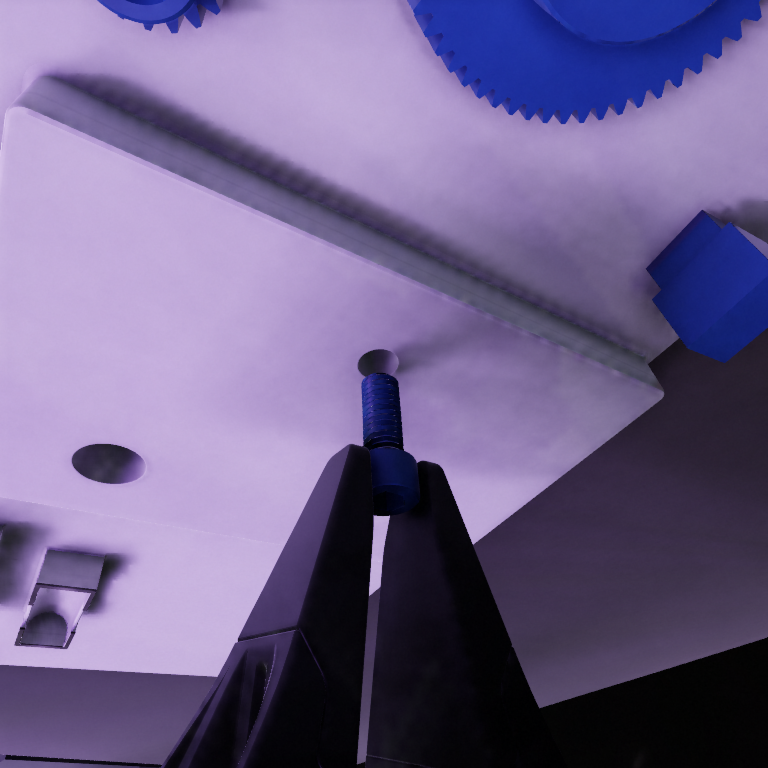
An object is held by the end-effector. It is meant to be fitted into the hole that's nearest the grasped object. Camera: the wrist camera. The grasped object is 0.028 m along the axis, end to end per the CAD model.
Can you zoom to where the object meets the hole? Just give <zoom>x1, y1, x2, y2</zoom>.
<zoom>300, 310, 530, 540</zoom>
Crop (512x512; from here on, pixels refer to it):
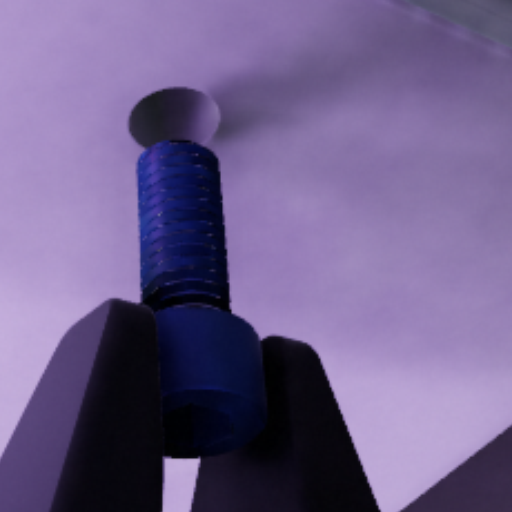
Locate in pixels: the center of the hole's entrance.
[174, 121]
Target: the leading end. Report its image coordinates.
[177, 163]
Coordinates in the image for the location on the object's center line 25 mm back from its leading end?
[192, 390]
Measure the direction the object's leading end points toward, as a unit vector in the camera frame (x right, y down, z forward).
[-0.06, -0.77, 0.63]
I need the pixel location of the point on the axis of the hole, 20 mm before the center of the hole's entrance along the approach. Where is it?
[198, 277]
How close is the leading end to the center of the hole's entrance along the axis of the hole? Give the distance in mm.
5.3 mm
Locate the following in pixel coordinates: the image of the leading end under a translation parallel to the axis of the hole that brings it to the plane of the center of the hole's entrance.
[171, 125]
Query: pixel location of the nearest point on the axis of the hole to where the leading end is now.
[180, 159]
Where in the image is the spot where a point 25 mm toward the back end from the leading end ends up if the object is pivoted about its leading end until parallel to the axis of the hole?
[209, 376]
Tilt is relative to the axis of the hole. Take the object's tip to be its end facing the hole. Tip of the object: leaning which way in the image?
Right
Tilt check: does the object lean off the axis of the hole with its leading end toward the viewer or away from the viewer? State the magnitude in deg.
Toward, 4°
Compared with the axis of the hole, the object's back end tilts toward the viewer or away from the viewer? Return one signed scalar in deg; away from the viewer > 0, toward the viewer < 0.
4
